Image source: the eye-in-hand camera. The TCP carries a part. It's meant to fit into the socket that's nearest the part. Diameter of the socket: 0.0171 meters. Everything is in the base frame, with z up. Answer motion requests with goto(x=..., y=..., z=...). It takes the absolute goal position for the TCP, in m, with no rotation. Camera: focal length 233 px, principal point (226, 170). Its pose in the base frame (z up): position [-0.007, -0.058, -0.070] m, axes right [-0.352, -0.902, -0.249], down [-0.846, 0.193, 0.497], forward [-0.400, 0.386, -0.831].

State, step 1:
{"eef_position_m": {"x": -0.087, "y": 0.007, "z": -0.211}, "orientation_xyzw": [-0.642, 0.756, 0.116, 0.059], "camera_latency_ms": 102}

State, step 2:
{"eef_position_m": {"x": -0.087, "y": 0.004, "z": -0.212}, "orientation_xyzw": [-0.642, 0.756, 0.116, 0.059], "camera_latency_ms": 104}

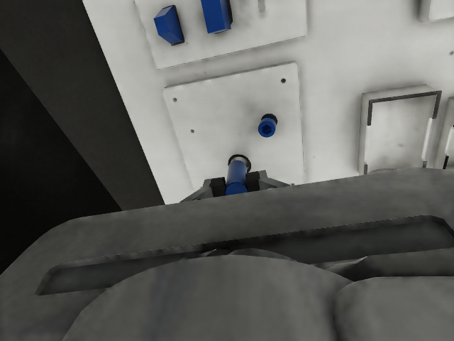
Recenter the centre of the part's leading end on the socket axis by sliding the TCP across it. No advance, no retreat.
goto(x=-0.089, y=0.005, z=-0.212)
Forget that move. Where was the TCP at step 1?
{"x": -0.087, "y": 0.007, "z": -0.211}
